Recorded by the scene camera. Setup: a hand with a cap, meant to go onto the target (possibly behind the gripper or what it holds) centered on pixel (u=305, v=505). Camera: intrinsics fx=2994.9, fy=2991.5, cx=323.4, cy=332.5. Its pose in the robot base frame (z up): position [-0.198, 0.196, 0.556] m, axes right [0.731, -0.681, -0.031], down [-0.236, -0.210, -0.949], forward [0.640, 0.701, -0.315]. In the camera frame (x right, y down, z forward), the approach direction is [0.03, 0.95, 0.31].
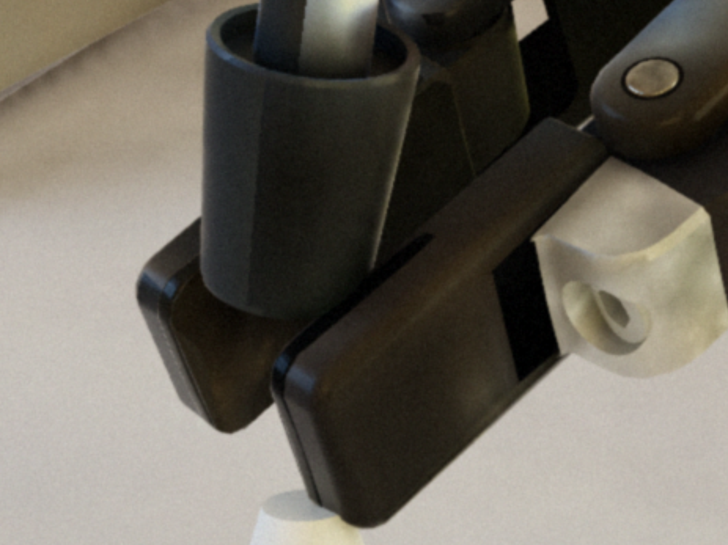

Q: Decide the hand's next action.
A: Tilt the cap's upper end 8° left and 9° away from the camera, pivoting on its lower end. Move the cap 3 mm towards the camera. Then slide it straight on.
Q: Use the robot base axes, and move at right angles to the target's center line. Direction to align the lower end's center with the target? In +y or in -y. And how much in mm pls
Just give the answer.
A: 3 mm -y
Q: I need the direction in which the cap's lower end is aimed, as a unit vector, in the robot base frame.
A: [0.00, 0.21, -0.98]
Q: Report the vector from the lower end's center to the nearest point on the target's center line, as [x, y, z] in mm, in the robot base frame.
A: [-1.0, -2.9, 0.0]
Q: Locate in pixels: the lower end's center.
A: [283, 282]
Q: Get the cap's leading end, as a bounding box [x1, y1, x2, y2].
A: [199, 245, 367, 322]
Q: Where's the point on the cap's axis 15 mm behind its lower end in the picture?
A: [302, 132]
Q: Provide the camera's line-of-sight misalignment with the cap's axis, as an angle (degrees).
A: 64
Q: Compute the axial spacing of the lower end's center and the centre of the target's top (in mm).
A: 21
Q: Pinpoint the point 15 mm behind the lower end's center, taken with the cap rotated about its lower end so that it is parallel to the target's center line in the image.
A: [277, 122]
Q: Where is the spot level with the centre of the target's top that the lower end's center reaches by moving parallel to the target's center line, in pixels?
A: [291, 494]
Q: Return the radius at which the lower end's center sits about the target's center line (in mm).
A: 3
